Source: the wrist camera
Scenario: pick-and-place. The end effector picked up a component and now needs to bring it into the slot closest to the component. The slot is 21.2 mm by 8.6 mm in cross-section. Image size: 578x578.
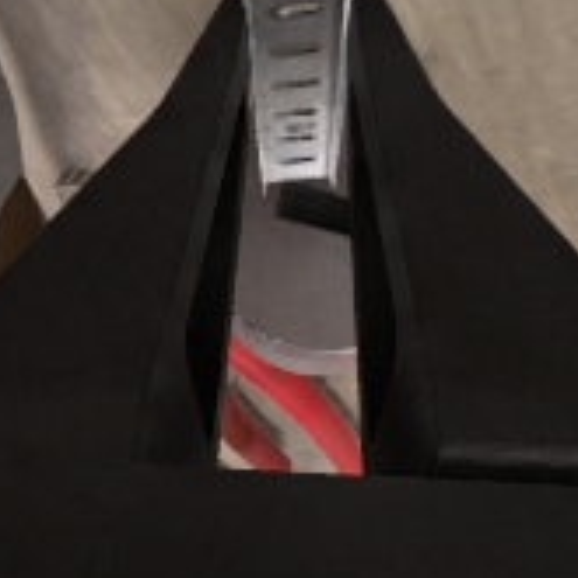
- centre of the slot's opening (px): x=326, y=211
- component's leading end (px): x=298, y=184
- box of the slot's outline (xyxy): [279, 184, 372, 239]
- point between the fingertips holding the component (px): x=299, y=10
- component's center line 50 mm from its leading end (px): x=298, y=93
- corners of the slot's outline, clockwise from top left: x=288, y=184, x=372, y=205, x=364, y=239, x=279, y=216
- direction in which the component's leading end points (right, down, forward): [0.06, 0.42, 0.91]
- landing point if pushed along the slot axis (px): x=296, y=203
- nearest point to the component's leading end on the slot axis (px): x=329, y=193

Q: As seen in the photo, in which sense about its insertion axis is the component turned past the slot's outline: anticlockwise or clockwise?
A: anticlockwise

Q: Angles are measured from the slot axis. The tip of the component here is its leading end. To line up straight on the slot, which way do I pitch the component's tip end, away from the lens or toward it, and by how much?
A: Away from the lens, 2°

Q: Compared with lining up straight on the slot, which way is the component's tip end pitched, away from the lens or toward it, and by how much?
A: Toward the lens, 2°

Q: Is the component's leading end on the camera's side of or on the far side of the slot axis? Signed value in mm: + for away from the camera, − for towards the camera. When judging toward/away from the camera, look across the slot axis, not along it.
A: 0.9

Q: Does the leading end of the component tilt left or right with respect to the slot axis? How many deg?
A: right, 1°

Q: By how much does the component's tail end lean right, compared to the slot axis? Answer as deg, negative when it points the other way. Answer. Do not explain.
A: -1

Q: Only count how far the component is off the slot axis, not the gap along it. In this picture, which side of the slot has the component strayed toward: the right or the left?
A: It has strayed toward the left.

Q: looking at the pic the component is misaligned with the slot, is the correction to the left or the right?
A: to the right

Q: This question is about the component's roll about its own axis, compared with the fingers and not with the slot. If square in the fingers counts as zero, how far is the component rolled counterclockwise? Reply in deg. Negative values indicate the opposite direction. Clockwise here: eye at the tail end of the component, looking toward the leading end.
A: 8
